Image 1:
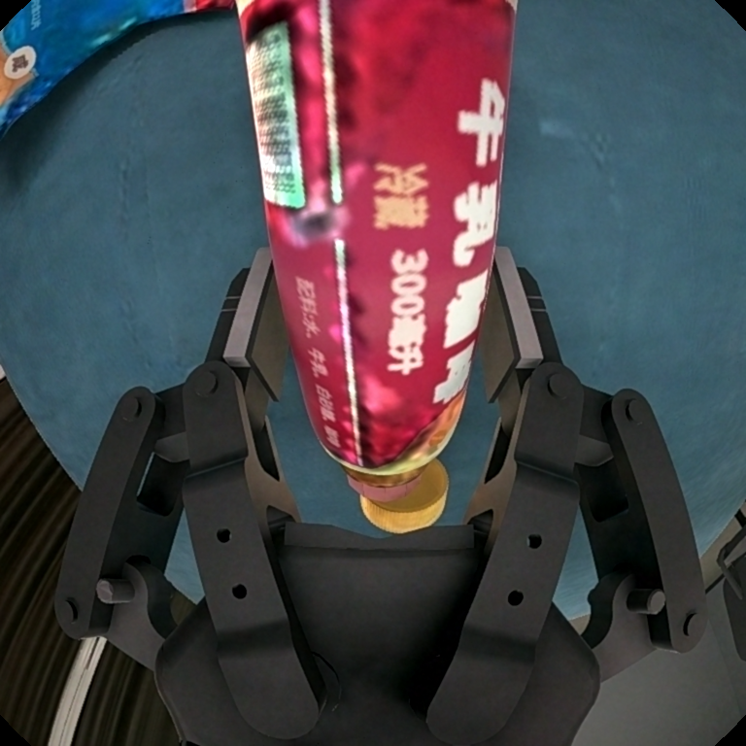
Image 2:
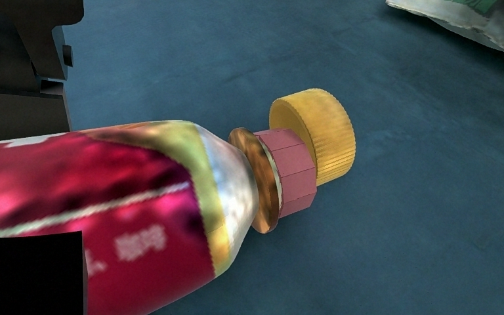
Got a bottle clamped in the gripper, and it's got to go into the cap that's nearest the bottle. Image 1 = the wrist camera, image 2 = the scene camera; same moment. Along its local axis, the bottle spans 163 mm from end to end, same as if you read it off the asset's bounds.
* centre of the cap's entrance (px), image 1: (403, 477)
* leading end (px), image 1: (384, 468)
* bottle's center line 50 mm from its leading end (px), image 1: (383, 381)
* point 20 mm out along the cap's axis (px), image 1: (405, 443)
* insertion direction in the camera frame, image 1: [0.03, 0.86, 0.51]
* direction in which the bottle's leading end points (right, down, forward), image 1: [0.03, 0.75, 0.66]
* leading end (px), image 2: (288, 168)
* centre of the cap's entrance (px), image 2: (288, 145)
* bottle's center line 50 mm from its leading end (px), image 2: (150, 209)
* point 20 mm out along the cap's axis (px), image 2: (243, 162)
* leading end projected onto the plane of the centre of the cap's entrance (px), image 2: (297, 164)
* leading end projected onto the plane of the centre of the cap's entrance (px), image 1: (384, 474)
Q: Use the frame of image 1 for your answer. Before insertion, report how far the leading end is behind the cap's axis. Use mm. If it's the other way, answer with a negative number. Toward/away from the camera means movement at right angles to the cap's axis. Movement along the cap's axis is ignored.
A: 1.6
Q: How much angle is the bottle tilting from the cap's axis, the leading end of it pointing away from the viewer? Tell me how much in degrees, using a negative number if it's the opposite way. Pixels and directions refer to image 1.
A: 11
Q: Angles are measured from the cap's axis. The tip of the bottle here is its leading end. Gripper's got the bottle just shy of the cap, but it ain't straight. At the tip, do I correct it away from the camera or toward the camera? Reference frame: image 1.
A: Toward
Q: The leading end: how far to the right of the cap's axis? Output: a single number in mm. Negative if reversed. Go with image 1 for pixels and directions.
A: -8.4
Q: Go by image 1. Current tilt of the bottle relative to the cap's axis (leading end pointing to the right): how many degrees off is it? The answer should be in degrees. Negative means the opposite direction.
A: -1
